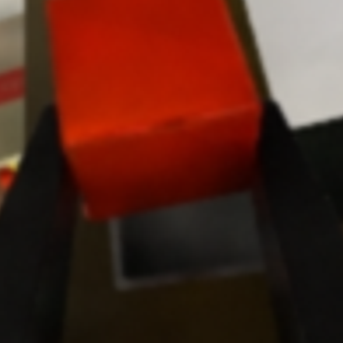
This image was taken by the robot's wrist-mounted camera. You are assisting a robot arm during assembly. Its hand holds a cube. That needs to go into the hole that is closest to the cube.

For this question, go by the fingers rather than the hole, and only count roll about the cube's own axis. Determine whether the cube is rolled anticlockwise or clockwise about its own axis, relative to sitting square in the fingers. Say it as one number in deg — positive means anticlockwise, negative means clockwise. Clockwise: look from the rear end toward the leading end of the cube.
11
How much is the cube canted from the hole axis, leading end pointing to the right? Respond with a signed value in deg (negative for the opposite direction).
0
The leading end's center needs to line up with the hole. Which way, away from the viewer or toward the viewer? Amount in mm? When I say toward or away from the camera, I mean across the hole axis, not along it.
0.4 mm away
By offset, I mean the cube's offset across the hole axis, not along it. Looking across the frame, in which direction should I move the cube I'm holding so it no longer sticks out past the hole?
To the right.
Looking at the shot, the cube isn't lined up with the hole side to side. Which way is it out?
Left
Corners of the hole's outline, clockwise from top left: (110, 141), (243, 123), (276, 260), (123, 280)
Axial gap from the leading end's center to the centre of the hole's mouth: 30.7 mm
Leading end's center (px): (155, 133)
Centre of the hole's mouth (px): (187, 196)
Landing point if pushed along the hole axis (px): (164, 200)
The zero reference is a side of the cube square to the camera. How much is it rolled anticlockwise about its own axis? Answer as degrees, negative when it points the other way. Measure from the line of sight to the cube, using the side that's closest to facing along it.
5
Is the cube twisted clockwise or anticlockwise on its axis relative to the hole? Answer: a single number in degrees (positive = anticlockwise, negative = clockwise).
4
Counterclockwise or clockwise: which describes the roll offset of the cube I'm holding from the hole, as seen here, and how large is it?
Counterclockwise, 4°.
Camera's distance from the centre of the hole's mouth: 16.5 cm
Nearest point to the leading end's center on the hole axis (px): (182, 128)
